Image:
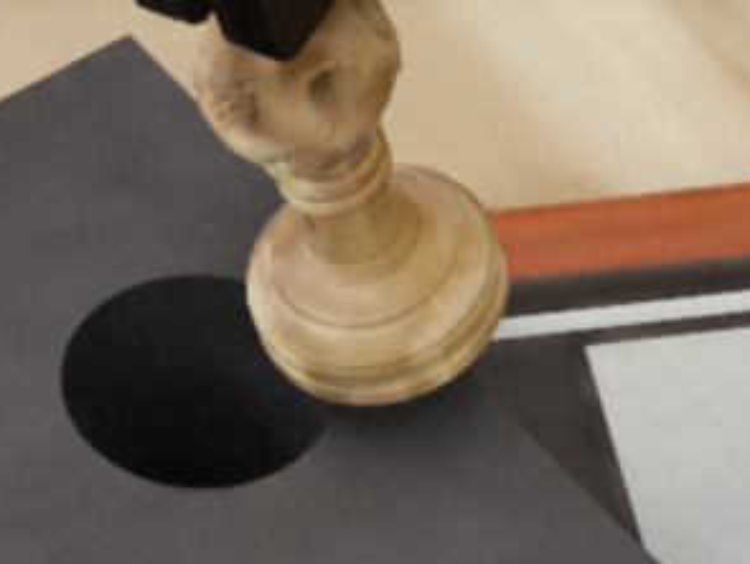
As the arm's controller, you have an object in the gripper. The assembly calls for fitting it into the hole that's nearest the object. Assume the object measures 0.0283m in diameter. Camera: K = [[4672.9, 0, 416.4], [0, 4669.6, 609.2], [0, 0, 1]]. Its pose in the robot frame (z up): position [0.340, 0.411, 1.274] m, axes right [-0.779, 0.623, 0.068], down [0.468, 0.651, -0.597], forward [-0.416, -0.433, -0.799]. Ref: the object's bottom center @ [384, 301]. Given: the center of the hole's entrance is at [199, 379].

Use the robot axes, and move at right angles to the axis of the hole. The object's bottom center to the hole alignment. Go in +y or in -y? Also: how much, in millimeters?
8.6 mm -y
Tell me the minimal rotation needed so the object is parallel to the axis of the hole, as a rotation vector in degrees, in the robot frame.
[-5, -16, 0]
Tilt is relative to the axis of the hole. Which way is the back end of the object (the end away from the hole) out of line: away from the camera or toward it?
Toward it
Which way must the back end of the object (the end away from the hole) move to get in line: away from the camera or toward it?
Away from the camera
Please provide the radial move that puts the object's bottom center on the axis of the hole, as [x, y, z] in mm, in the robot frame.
[18.7, -8.6, 0.0]
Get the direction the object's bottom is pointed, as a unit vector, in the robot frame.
[-0.27, 0.09, -0.96]
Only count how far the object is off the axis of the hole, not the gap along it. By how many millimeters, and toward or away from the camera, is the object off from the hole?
5.8 mm away from the camera.
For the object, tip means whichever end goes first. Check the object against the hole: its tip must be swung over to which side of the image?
Left
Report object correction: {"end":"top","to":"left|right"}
{"end":"top","to":"right"}
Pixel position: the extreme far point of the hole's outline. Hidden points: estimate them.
[208, 275]
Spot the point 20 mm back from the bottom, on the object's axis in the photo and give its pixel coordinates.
[345, 197]
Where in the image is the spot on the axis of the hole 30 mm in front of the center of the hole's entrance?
[208, 200]
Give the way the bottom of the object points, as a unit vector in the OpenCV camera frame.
[0.20, 0.50, 0.84]
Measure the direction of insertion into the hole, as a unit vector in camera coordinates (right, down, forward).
[-0.07, 0.60, 0.80]
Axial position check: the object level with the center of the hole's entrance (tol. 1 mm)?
no
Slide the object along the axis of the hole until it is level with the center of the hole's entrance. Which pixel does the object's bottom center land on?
[379, 353]
